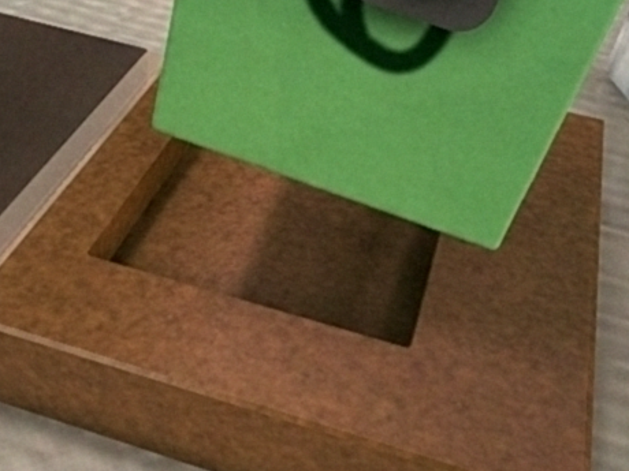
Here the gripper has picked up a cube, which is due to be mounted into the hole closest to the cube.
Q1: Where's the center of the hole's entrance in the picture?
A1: (289, 204)

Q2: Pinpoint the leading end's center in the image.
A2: (353, 118)

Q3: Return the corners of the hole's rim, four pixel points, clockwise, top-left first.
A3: (200, 97), (459, 162), (410, 349), (85, 254)

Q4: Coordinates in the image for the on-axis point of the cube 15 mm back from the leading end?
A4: (376, 51)

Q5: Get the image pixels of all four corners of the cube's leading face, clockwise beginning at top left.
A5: (250, 20), (512, 109), (496, 254), (149, 130)

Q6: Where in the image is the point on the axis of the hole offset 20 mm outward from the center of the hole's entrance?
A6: (301, 129)

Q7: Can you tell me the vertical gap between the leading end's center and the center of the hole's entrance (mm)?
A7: 26.0

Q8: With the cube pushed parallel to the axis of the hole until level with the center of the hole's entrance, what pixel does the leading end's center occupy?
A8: (333, 217)

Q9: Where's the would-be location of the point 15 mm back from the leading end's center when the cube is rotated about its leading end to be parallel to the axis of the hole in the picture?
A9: (366, 52)

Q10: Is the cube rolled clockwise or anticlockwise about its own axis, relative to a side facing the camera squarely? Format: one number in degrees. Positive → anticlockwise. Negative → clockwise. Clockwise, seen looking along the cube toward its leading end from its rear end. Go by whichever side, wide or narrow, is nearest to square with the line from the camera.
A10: -3

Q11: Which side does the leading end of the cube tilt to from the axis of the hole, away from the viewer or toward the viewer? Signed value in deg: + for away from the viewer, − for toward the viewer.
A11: -6

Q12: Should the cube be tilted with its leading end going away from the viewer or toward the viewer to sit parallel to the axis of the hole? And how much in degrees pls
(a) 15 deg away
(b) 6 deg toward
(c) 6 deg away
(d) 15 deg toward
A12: c

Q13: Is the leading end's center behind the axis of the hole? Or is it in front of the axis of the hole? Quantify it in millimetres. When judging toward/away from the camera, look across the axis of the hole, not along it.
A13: 2.1 mm in front

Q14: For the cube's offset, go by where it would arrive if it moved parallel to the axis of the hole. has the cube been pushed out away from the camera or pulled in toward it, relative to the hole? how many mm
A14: pulled in toward the camera, 2.1 mm

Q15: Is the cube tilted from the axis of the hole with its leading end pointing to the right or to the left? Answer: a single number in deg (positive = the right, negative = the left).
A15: -7

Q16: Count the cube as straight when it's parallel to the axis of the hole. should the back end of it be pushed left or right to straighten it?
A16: left
